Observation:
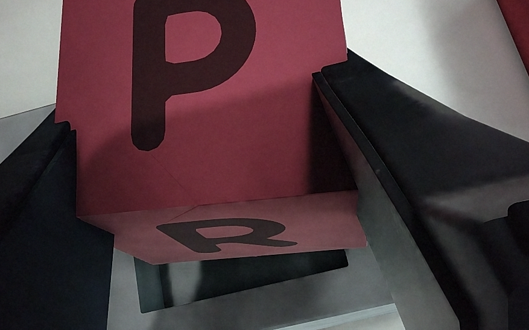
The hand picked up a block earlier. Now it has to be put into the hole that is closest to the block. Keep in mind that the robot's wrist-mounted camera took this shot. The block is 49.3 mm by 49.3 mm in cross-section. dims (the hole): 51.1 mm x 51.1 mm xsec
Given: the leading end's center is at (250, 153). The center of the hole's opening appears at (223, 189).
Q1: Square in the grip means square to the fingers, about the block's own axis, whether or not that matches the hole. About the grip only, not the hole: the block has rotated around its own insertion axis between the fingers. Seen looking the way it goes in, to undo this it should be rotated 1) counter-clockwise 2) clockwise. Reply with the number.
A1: 1

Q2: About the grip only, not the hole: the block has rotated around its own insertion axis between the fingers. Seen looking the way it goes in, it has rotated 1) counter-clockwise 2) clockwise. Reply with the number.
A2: 2

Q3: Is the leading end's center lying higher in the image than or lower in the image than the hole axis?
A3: higher

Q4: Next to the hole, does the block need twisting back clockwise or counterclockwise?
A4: counterclockwise

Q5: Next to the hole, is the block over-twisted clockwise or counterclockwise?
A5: clockwise

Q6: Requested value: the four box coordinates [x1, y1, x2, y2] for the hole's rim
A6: [116, 74, 349, 314]

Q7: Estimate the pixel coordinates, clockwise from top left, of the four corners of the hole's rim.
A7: (116, 123), (298, 74), (349, 266), (140, 314)

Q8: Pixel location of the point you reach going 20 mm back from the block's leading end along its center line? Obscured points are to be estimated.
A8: (232, 123)

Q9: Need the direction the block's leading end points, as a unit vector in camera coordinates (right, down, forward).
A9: [0.20, 0.34, 0.92]

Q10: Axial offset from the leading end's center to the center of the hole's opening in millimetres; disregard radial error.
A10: 8.9 mm

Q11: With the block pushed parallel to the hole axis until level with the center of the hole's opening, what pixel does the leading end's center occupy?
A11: (257, 164)

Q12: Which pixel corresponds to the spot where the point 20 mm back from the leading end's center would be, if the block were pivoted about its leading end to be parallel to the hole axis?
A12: (233, 123)

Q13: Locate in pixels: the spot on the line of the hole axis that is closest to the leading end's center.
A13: (214, 179)
